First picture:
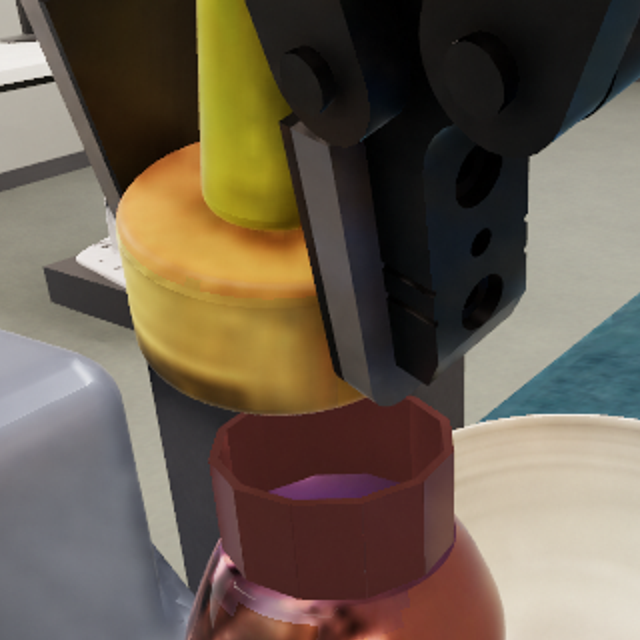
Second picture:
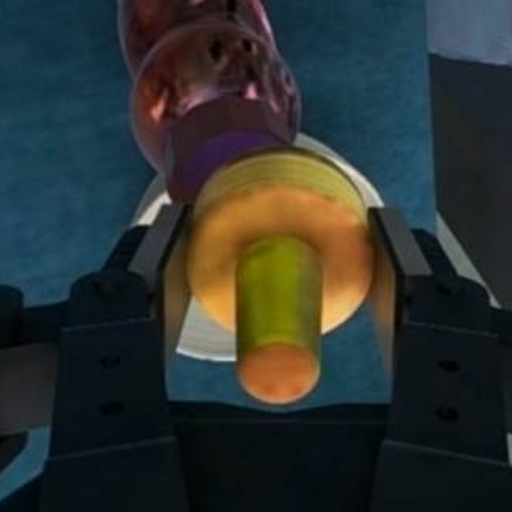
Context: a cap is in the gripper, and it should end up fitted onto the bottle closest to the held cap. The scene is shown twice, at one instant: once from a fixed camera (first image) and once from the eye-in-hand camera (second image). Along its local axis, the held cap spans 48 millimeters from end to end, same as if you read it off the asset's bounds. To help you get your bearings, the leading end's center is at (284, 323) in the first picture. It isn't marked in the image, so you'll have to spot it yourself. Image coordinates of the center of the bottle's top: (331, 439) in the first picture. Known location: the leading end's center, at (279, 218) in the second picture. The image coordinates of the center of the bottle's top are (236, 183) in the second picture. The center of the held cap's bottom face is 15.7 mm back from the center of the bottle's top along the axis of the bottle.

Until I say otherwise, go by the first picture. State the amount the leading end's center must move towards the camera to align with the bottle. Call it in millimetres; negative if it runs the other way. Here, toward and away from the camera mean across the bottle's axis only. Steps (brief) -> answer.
The first picture: leading end at (284, 323), bottle at (331, 439)
The second picture: leading end at (279, 218), bottle at (236, 183)
Let g be the gap along the axis, d the offset away from the first picture's camera, and s the offset to the right in the first picture
s ≈ -5.1 mm
In the first picture it looks 16.6 mm out along the axis: 0.88 g + 0.48 d + 0.01 s = 16.6
In the second picture it looks 7.8 mm across the axis (right is positive): 0.63 d - 0.77 s = 7.8
Solving: g = 15.6 mm, d = 6.1 mm
Final answer: 6.1

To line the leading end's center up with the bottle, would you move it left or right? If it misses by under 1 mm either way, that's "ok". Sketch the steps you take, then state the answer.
Leading end at (284, 323), bottle at (331, 439)
Gap along the axis ≈ 15.7 mm
Pushed straight on, it lands at (294, 422)
Its miss has a component of 35.3 px left
Scale that way ≈ 6.86 px/mm
Offset = 35.3 / 6.86 = 5.1 mm
Final answer: Right

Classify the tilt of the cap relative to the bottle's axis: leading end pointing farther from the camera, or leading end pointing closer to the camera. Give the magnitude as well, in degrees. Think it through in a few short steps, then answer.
If it were straight, the cap would be seen about 69° from end-on
It's seen about 54° from end-on
Its back end leans 69 - 54 = 15° closer to the camera, so its leading end points farther from the camera
Final answer: Farther, 15 degrees
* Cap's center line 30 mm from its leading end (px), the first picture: (273, 113)
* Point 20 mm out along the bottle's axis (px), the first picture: (321, 305)
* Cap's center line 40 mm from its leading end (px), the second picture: (278, 341)
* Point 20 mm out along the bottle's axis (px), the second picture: (250, 236)
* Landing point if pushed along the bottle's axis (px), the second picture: (266, 179)
